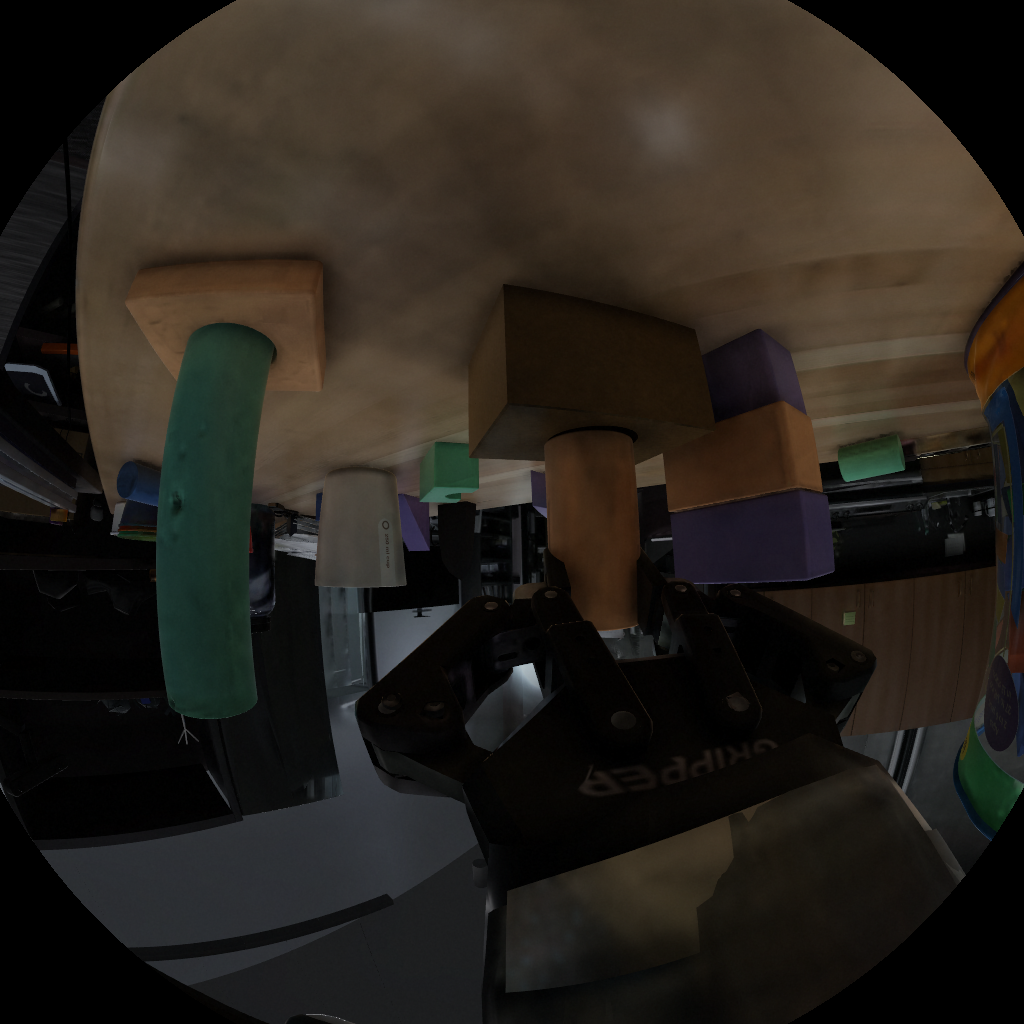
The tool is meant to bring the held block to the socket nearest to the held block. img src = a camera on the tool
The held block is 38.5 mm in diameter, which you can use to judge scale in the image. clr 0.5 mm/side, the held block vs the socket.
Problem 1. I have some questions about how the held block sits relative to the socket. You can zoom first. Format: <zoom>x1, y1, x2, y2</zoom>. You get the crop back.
<zoom>430, 310, 770, 650</zoom>
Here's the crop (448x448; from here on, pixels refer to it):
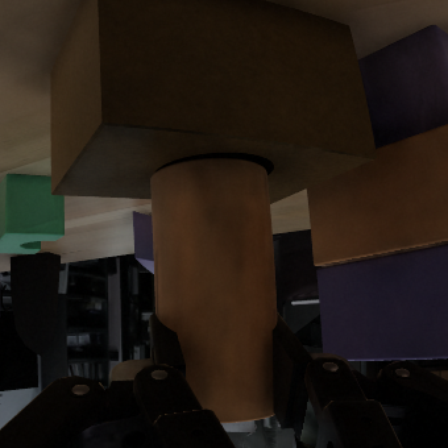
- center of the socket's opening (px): [214, 172]
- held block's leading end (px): [208, 176]
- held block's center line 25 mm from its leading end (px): [213, 252]
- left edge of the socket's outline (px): [153, 177]
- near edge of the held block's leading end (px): [206, 157]
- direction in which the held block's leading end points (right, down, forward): [-0.02, -0.99, 0.13]
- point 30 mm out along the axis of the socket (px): [220, 265]
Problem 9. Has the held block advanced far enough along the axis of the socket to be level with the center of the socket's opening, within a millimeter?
yes
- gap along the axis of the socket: 0.5 mm
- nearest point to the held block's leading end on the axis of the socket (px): [214, 174]
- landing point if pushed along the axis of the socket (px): [208, 175]
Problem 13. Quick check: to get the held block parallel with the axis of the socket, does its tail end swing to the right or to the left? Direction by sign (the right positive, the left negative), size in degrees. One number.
1
